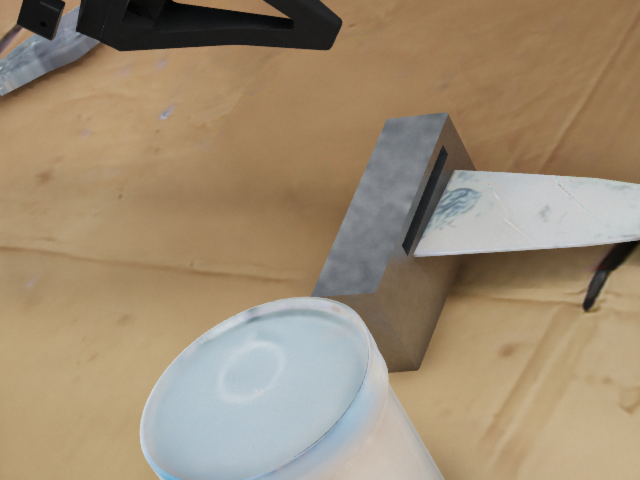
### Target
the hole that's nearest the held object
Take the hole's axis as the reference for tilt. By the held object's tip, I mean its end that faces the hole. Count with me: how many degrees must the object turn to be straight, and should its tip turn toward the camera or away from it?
4 degrees, away from the camera.
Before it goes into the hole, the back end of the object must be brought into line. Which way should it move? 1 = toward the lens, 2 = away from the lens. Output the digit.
1
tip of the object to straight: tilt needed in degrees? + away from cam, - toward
+4°
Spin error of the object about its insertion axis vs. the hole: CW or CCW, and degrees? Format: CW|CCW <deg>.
CW 5
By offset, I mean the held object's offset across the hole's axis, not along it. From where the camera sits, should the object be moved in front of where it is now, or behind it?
in front
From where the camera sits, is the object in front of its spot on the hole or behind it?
behind
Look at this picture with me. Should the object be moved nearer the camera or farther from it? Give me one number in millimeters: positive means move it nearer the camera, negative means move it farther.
+4.4 mm
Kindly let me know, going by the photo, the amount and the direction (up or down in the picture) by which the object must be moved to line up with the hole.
Up, 5.3 mm
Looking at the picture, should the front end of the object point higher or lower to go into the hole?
lower
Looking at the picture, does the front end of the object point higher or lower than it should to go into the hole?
higher
